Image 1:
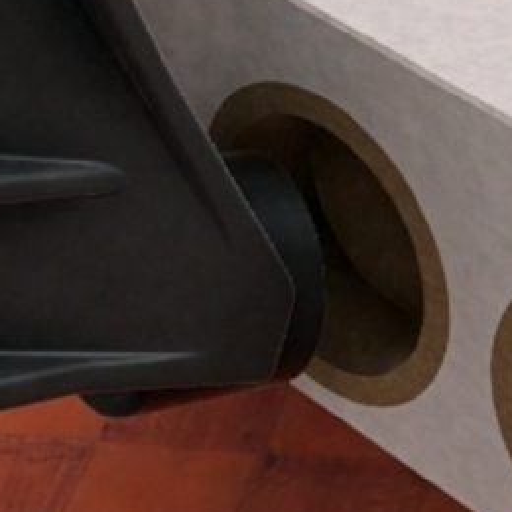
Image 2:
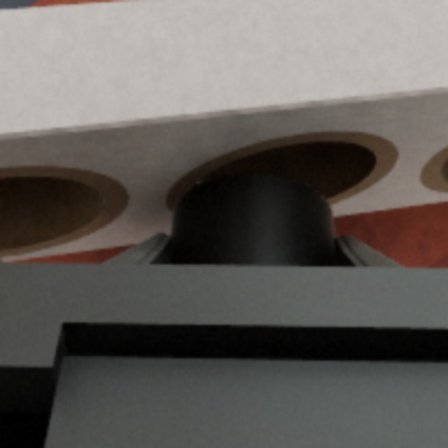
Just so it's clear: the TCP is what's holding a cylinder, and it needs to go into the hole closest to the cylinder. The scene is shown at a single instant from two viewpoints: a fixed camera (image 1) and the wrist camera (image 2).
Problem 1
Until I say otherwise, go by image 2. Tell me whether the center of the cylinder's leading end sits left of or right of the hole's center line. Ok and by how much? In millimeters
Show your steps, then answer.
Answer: Leading end at [252, 216], hole at [283, 181]
Gap along the axis ≈ 4.0 mm
Pushed straight in, it lands at [248, 194]
Its miss has a component of 36.7 px left
Scale that way ≈ 5.52 px/mm
Offset = 36.7 / 5.52 = 6.6 mm
Answer: Left, 6.6 mm
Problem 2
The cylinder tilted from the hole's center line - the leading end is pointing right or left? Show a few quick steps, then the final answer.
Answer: Leading end at [252, 216]
10 mm back along its center line: [253, 272]
If it were straight, that would be at [264, 276]
The difference has a component of 9.8 px left
At about 5.84 px/mm, that's 9.8 / 5.84 = 1.7 mm
Its back end leans asin(1.7 / 10) = 10° that way, so its leading end points right
Answer: Right
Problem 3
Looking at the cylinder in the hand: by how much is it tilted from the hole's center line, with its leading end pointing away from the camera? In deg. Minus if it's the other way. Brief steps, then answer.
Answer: If it were straight, the cylinder would be seen about 74° from end-on
It's seen about 61° from end-on
Its back end leans 74 - 61 = 13° towards the camera, so its leading end points away from the camera
Answer: 13
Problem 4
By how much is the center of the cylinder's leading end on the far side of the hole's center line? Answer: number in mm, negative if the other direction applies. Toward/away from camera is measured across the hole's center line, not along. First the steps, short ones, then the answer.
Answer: Image 2: leading end at [252, 216], hole at [283, 181]
Image 1: leading end at [263, 266], hole at [320, 246]
Let g be the gap along the axis, d the offset away from image 2's camera, and s the offset to the right in image 2
s ≈ -6.6 mm
In image 2 it looks 4.6 mm out along the axis: 0.95 g + 0.31 d + 0.01 s = 4.6
In image 1 it looks -1.3 mm across the axis (down is positive): 0.85 d + 0.53 s = -1.3
Solving: g = 4.1 mm, d = 2.6 mm
Answer: 2.6
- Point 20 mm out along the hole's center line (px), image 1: [196, 316]
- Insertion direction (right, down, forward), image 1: [0.73, -0.39, 0.56]
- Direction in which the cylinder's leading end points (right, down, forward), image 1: [0.85, -0.14, 0.51]
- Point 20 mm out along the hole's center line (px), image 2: [309, 302]
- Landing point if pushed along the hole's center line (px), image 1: [287, 253]
